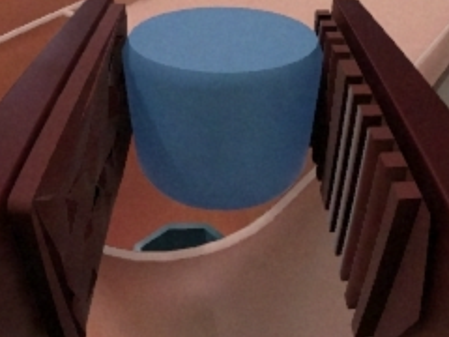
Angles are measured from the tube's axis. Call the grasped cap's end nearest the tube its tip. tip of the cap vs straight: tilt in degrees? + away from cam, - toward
-3.9°

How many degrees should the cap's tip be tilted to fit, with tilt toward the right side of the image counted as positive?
7.2°

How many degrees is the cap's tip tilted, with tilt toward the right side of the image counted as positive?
-7.2°

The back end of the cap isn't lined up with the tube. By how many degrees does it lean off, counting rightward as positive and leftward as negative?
+7.2°

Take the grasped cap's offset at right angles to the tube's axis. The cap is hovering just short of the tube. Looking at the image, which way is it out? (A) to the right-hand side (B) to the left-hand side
A

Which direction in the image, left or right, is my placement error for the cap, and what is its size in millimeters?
Right, 9.7 mm
